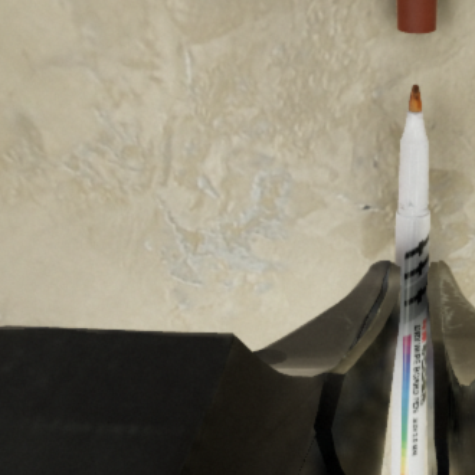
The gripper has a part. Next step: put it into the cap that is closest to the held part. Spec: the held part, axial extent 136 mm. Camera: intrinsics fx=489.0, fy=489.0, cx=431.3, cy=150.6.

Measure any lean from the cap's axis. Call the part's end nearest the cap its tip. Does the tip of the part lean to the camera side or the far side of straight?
It leans to the far side, by 14°.
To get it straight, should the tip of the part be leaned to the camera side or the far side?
Lean it 14° to the camera side.
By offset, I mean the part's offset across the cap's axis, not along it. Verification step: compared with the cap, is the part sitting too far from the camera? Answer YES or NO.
NO
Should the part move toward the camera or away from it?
away
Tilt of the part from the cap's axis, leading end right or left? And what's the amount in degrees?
1 deg right
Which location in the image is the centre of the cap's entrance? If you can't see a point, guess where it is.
(416, 28)
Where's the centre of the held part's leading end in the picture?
(415, 84)
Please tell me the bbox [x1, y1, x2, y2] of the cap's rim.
[399, 25, 433, 33]
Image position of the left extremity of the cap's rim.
(399, 28)
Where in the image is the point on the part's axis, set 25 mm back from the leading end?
(413, 173)
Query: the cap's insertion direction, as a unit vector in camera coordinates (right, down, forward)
[0.03, -0.89, -0.46]
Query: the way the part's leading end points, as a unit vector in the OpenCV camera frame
[0.03, -0.97, -0.23]
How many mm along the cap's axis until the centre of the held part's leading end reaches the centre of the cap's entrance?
12.9 mm
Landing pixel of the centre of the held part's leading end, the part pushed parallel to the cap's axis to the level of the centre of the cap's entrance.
(416, 36)
